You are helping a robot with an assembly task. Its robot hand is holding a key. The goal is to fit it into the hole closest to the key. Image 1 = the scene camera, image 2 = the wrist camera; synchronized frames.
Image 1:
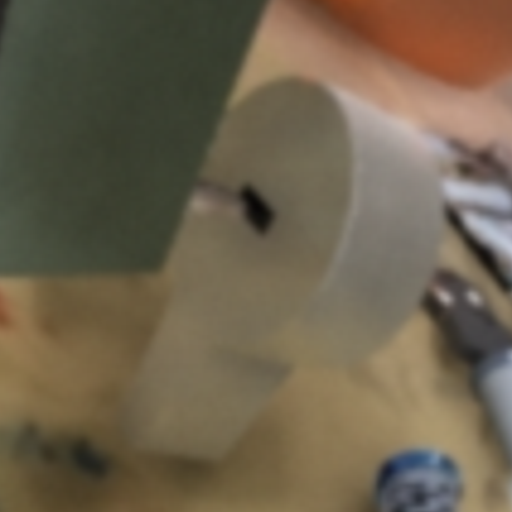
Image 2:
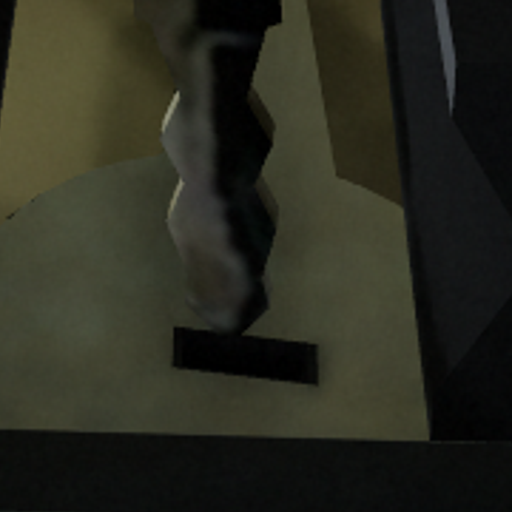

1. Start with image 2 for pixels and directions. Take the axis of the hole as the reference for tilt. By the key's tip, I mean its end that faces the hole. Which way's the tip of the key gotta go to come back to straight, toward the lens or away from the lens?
Toward
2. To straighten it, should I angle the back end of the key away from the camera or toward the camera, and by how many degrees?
Away from the camera, 3 degrees
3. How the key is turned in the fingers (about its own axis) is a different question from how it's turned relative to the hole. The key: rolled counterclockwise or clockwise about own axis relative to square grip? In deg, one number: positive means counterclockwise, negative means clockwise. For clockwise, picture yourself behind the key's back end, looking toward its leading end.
-6
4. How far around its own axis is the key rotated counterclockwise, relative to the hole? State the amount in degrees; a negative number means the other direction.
-5
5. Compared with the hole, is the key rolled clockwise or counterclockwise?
Clockwise
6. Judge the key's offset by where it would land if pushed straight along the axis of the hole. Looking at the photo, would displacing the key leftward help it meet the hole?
No
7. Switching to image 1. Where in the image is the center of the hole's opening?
(254,208)
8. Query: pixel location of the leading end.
(242,207)
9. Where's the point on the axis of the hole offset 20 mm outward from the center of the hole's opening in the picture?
(142,170)
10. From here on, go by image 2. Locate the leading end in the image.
(230,324)
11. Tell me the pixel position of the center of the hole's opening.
(245,355)
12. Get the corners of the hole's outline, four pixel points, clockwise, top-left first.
(183,330), (307,345), (308,381), (181,366)
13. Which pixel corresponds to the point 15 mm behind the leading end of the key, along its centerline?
(220,174)
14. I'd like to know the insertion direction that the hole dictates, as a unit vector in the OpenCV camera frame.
[-0.12, 0.79, 0.60]
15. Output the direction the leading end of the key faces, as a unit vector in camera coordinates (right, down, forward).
[0.07, 0.78, 0.62]
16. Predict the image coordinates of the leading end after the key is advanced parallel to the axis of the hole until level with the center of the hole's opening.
(223,354)
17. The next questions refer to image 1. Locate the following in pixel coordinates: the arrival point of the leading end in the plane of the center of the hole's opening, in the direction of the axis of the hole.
(258,213)
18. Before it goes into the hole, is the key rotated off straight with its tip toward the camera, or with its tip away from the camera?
It's rotated with its tip away from the camera.
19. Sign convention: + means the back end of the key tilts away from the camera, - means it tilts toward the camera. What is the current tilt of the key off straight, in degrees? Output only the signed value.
-11
